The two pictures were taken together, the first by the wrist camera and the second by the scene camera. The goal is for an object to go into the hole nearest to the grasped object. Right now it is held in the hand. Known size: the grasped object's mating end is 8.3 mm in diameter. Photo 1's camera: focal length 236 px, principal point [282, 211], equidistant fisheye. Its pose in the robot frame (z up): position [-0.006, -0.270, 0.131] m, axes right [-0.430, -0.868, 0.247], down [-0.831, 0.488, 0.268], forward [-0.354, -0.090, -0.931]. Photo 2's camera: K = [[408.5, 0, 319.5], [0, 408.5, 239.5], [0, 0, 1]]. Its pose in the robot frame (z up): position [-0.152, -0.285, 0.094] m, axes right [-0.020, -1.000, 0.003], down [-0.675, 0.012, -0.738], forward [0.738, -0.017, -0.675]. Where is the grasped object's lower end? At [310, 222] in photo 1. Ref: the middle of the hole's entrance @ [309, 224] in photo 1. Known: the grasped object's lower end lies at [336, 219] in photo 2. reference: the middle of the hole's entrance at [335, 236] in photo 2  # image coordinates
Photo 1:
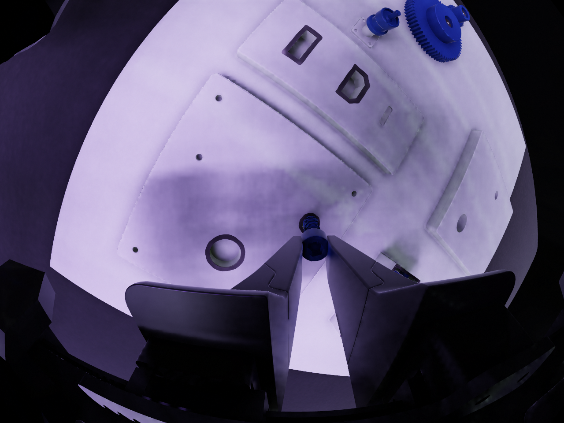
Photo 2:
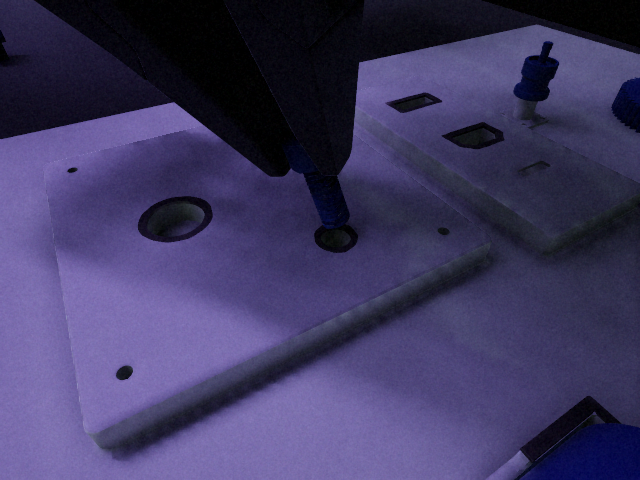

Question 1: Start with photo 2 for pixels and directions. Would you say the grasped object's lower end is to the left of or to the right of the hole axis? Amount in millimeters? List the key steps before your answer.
Leading end at [336, 219], hole at [335, 236]
Gap along the axis ≈ 4.3 mm
Pushed straight in, it lands at [335, 230]
Its miss has a component of 0.3 px to the left
Scale that way ≈ 3.43 px/mm
Offset = 0.3 / 3.43 = 0.1 mm
Answer: Left, 0.1 mm
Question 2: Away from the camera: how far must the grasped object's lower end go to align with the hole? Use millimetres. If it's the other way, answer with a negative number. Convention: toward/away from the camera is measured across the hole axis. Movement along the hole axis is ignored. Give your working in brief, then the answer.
Photo 2: leading end at [336, 219], hole at [335, 236]
Photo 1: leading end at [310, 222], hole at [309, 224]
Let g be the gap along the axis, d the offset away from photo 2's camera, and s the offset to the right in photo 2
s ≈ -0.1 mm
In photo 2 it looks 5.1 mm out along the axis: 0.74 g + 0.67 d = 5.1
In photo 1 it looks -0.2 mm out along the axis: 0.48 g - 0.8 d + 0.37 s = -0.2
Solving: g = 4.3 mm, d = 2.8 mm
Answer: -2.8
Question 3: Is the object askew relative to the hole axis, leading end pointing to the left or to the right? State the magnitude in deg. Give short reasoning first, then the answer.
Leading end at [336, 219]
10 mm back along its center line: [326, 191]
If it were straight, that would be at [337, 190]
The difference has a component of 11.2 px to the left
At about 3.69 px/mm, that's 11.2 / 3.69 = 3.0 mm
Its tail end leans asin(3.0 / 10) = 17° that way, so its leading end points to the right
Answer: Right, 17°
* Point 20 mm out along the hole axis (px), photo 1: [324, 237]
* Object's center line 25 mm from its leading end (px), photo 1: [314, 245]
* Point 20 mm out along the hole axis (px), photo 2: [338, 178]
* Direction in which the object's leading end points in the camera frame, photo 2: [0.30, 0.73, 0.61]
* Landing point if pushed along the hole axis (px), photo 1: [307, 220]
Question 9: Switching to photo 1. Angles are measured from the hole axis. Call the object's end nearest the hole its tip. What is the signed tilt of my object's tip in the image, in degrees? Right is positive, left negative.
17°
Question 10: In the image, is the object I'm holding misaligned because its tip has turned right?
Yes
